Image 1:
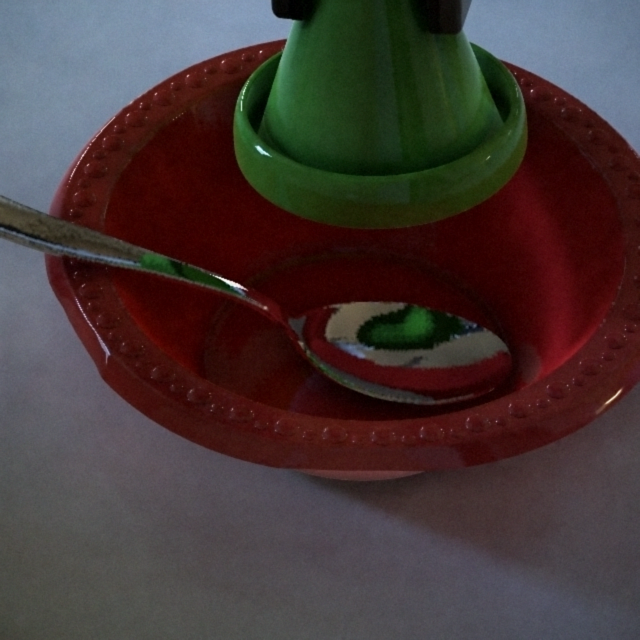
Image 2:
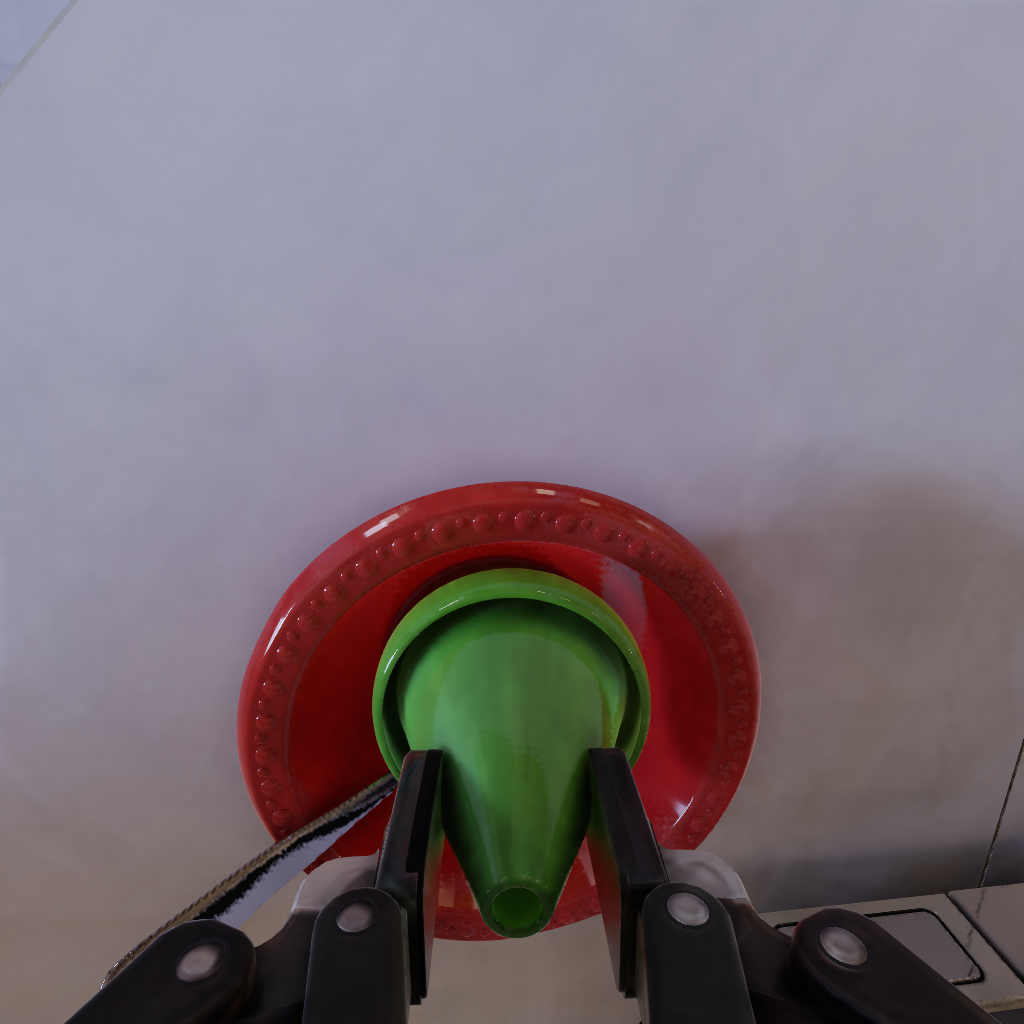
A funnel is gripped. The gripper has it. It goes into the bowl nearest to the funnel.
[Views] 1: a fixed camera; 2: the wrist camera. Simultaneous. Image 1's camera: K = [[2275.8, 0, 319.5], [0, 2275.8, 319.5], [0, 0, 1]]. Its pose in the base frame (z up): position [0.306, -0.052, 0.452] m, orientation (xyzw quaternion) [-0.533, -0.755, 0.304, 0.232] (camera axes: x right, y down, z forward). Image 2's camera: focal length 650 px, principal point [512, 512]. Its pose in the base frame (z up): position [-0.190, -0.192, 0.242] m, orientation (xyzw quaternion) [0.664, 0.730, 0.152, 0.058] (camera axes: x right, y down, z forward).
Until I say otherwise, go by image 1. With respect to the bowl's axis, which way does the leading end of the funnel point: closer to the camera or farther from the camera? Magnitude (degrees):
5° closer
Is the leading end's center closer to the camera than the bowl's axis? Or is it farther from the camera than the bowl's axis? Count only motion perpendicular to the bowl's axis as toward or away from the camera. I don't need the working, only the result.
Farther
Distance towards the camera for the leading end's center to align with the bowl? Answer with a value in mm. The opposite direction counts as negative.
22.0
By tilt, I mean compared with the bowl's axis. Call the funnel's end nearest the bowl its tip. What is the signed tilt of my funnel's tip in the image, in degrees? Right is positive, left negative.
5°
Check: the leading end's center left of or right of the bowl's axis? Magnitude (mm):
2.7 mm right
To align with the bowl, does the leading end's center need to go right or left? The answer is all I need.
Left
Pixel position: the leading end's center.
[380, 143]
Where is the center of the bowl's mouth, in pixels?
[364, 223]
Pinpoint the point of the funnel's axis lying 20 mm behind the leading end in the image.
[377, 74]
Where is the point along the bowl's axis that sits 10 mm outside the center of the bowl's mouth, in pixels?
[366, 191]
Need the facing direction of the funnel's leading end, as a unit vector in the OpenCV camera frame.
[0.05, 0.77, 0.64]
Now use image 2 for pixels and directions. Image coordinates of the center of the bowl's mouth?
[512, 748]
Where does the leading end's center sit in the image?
[511, 692]
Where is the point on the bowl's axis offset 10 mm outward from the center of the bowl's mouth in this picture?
[516, 772]
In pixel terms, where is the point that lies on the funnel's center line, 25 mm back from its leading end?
[513, 748]
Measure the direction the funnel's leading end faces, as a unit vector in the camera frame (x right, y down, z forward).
[-0.02, -0.23, 0.97]
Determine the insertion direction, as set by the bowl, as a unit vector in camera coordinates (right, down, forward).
[-0.12, -0.30, 0.95]
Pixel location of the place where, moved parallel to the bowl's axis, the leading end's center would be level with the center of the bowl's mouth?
[509, 680]
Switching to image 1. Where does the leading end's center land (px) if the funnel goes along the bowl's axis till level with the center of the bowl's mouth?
[379, 162]
